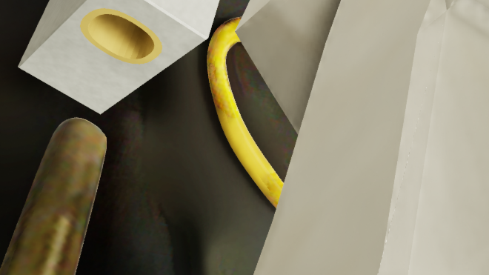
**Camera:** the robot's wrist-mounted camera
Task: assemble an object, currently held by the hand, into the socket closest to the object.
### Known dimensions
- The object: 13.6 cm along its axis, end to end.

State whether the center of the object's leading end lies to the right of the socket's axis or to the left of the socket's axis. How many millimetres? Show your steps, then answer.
Leading end at (82, 131), socket at (121, 37)
Gap along the axis ≈ 26.7 mm
Pushed straight in, it lands at (118, 40)
Its miss has a component of 1.4 px left
Scale that way ≈ 4.1 px/mm
Offset = 1.4 / 4.1 = 0.3 mm
Final answer: left, 0.3 mm

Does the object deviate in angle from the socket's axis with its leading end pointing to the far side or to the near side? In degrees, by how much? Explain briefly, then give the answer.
If it were straight, the object would be seen about 62° from end-on
It's seen about 48° from end-on
Its back end leans 62 - 48 = 14° to the near side, so its leading end points to the far side
Final answer: far side, 14 deg

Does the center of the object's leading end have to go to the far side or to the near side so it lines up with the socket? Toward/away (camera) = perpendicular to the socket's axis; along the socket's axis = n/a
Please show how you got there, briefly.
Leading end at (82, 131), socket at (121, 37)
Gap along the axis ≈ 26.7 mm
Pushed straight in, it lands at (118, 40)
Its miss has a component of 4.4 px to the far side
Scale that way ≈ 2.36 px/mm
Offset = 4.4 / 2.36 = 1.9 mm
Final answer: near side

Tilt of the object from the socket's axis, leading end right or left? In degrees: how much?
left, 3 deg
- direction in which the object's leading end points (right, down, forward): [0.15, -0.64, 0.75]
